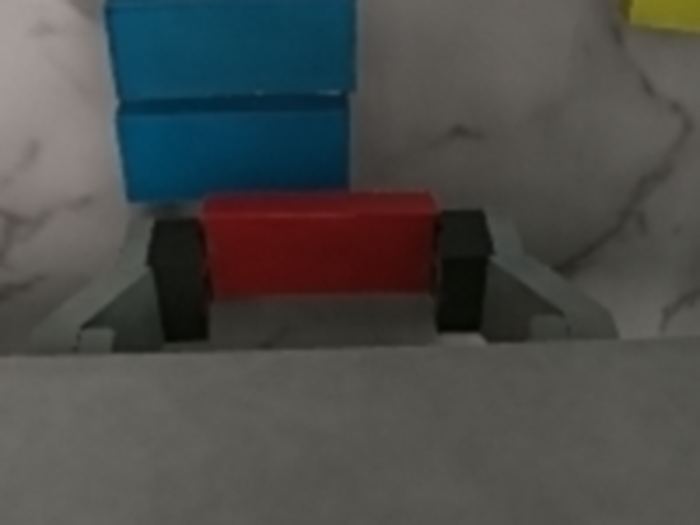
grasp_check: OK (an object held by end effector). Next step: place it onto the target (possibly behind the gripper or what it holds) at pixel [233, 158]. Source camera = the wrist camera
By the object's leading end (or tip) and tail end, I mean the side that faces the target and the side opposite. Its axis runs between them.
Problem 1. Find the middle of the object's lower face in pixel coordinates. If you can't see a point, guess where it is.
[319, 232]

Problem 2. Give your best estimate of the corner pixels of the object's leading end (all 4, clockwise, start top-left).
[203, 193], [434, 189], [427, 269], [211, 272]

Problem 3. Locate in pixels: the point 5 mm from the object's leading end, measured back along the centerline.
[319, 248]

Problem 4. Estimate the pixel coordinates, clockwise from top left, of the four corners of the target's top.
[111, 116], [351, 110], [349, 200], [125, 205]

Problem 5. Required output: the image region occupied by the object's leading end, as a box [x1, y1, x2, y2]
[203, 189, 434, 272]

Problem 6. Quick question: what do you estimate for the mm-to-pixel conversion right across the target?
5.4

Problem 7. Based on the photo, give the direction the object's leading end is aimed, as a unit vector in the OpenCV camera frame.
[0.02, -0.66, 0.75]

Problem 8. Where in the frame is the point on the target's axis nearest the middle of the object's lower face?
[232, 171]

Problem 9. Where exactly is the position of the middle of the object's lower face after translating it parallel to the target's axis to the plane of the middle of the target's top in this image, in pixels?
[318, 218]

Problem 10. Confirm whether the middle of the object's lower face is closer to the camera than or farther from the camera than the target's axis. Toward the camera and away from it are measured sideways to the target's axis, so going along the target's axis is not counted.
Farther
